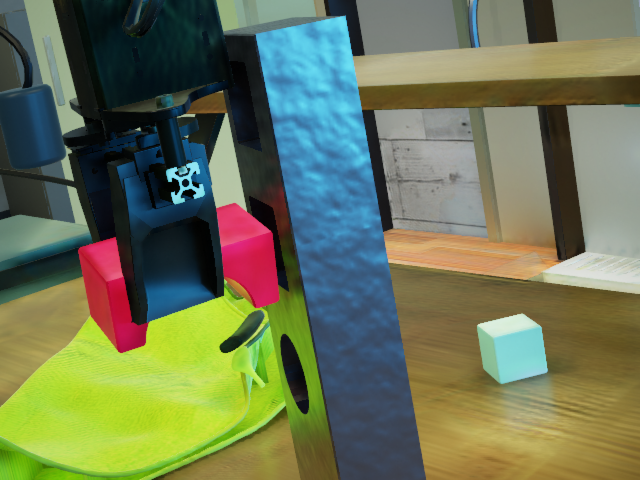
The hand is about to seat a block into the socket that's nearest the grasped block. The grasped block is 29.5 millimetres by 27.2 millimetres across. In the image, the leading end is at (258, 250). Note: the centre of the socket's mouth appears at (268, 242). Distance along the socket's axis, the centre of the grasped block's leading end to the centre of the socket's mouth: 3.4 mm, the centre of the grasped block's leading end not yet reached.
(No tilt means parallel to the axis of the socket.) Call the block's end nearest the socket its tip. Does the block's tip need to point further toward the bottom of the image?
Yes

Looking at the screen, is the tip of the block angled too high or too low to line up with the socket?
Too high

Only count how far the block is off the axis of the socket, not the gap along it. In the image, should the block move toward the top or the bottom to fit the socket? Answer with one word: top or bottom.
top

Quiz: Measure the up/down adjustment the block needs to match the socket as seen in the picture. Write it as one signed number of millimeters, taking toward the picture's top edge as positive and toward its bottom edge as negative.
+1.8 mm

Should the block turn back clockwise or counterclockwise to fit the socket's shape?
counterclockwise

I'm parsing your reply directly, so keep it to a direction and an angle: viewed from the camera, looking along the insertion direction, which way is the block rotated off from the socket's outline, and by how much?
clockwise 14°

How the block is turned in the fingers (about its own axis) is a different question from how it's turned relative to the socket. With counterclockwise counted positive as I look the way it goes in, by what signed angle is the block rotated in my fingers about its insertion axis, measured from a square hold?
-14°

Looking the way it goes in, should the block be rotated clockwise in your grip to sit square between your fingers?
No

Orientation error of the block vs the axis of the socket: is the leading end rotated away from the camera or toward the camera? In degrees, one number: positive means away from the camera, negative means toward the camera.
7
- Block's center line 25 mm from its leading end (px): (192, 271)
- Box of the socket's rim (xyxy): [248, 195, 289, 292]
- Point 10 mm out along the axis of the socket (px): (241, 249)
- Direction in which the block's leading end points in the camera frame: [0.88, -0.27, 0.39]
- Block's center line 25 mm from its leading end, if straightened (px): (189, 268)
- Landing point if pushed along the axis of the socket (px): (267, 248)
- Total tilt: 8°
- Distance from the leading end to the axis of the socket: 3.9 mm
